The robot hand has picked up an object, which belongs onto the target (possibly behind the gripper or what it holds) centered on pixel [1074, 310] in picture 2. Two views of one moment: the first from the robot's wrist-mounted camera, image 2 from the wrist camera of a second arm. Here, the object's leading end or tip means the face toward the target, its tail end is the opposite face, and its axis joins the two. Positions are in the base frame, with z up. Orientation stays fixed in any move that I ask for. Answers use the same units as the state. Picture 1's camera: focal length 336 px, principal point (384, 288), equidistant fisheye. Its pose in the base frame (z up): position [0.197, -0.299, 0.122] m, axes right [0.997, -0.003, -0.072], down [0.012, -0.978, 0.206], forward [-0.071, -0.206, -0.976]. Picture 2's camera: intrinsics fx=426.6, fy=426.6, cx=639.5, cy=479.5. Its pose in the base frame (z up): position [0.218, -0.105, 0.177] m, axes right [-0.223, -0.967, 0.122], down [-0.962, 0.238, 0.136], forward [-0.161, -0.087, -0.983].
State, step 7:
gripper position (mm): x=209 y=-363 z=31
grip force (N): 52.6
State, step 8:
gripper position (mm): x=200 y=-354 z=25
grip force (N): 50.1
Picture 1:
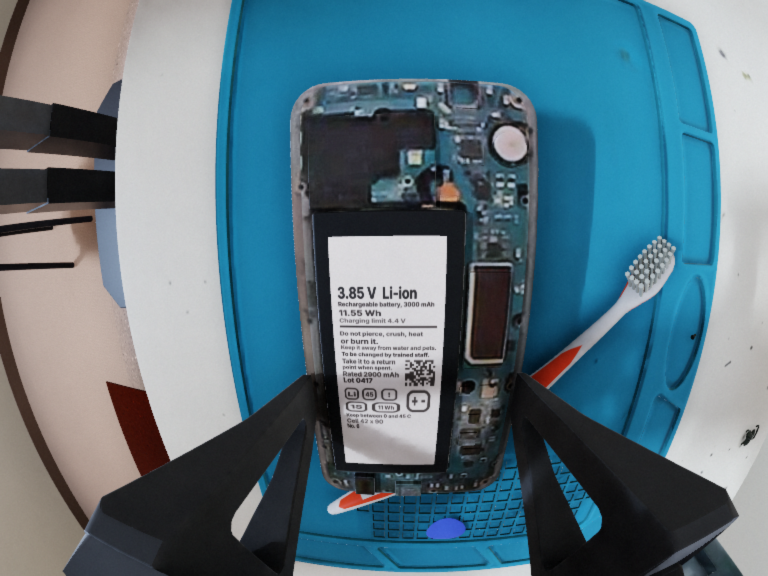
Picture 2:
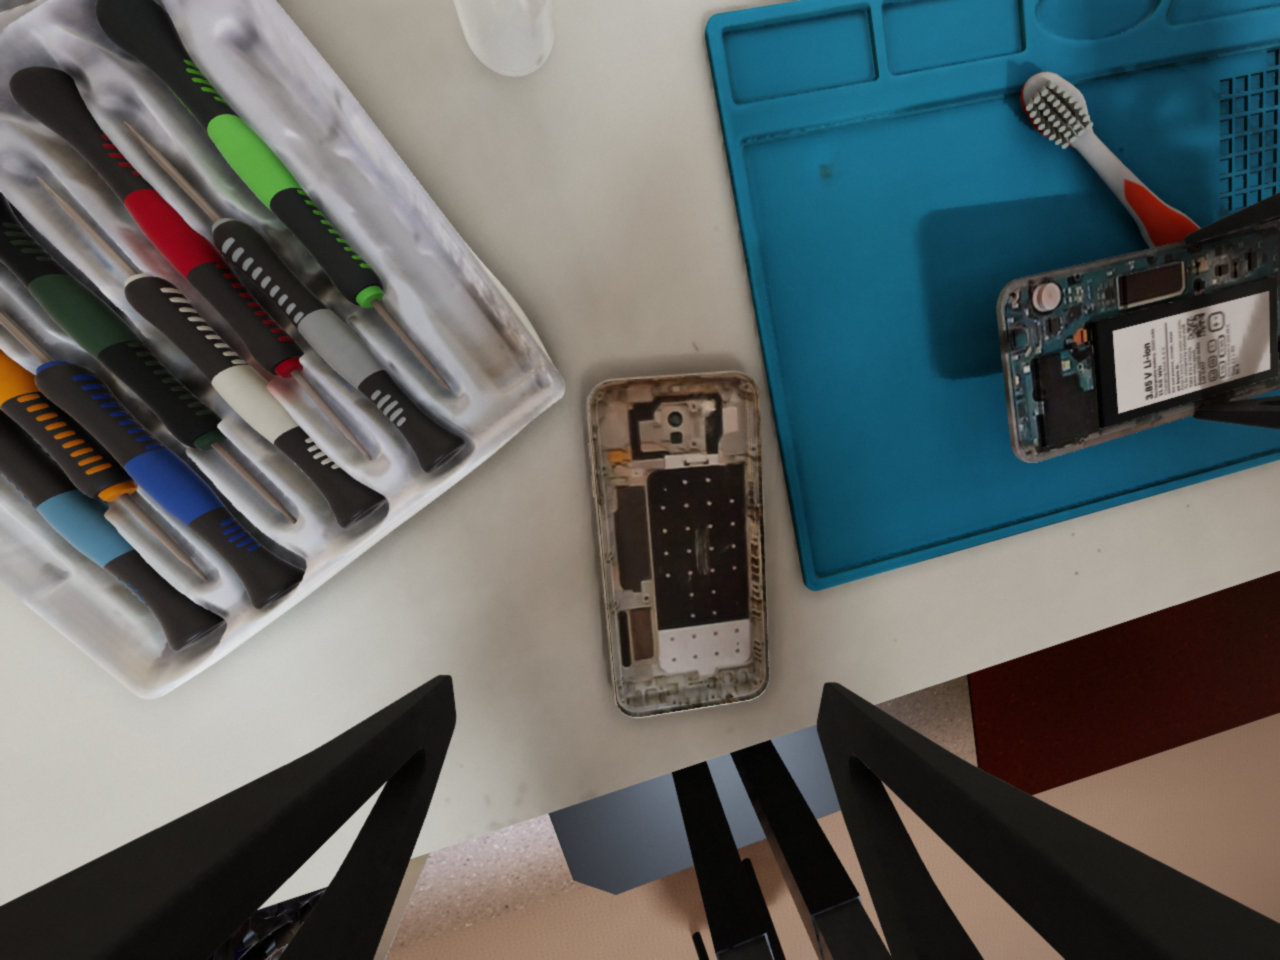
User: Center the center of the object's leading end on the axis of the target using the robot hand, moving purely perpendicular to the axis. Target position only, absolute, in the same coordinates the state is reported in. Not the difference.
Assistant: x=218 y=-351 z=25

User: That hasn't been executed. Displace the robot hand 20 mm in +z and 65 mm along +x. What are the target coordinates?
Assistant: x=265 y=-354 z=45
